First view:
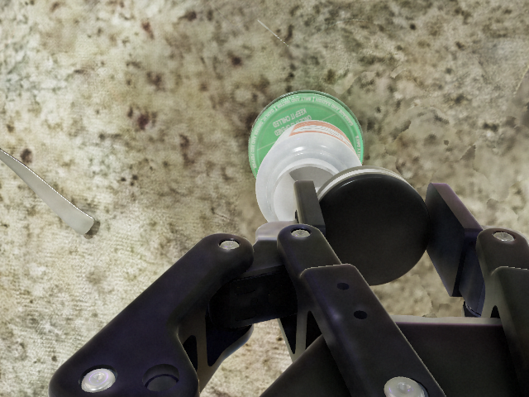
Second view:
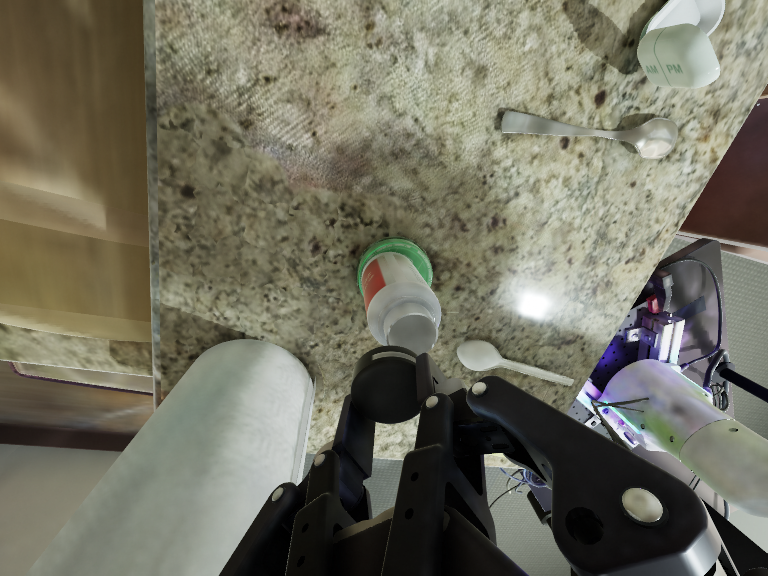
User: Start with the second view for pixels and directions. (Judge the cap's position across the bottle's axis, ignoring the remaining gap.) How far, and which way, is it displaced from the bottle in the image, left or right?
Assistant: 18.9 mm left
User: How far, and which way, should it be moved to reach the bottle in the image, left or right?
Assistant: 18.9 mm right
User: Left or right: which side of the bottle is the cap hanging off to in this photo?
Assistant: left
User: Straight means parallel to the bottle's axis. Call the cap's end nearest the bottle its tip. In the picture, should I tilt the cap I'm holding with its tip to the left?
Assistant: Yes
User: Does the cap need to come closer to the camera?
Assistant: Yes.
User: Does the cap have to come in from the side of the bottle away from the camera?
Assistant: Yes
